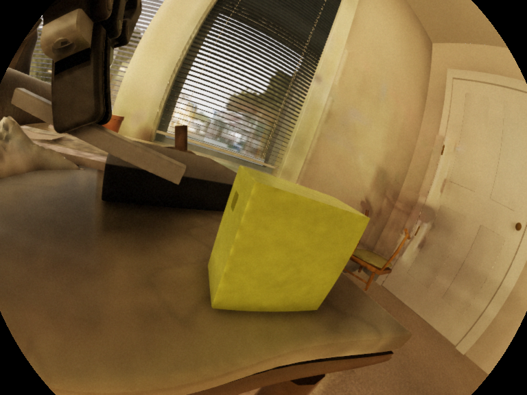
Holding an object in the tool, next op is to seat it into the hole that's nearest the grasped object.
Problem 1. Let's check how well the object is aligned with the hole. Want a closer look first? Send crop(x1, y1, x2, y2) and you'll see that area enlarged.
crop(80, 100, 260, 280)
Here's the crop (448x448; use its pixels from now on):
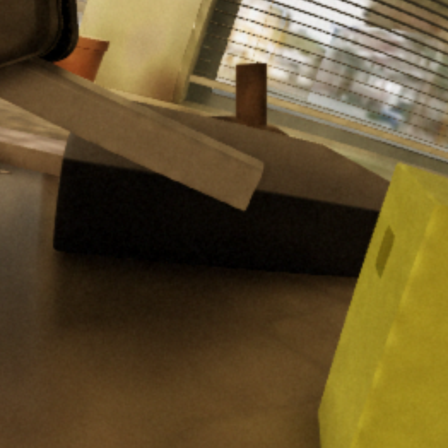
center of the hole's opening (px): (384, 251)
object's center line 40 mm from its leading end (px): (35, 84)
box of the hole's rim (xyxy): [374, 223, 395, 281]
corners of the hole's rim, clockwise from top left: (388, 223), (395, 237), (380, 281), (374, 264)
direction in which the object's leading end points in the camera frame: [0.79, 0.37, 0.49]
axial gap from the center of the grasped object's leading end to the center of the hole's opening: 23 mm
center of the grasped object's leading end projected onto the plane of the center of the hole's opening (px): (392, 225)
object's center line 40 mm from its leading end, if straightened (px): (36, 124)
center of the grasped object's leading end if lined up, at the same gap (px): (246, 213)
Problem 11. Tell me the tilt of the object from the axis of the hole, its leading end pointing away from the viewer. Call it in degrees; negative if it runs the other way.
9
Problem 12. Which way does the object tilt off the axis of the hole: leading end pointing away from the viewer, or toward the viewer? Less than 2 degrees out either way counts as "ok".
away
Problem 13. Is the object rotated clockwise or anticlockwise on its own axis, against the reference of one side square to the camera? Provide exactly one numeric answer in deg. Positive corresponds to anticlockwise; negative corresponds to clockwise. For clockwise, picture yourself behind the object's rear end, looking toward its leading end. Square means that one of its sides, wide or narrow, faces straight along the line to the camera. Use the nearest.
-15
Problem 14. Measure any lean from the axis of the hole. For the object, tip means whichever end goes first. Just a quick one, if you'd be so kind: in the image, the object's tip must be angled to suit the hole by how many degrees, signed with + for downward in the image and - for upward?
-8°
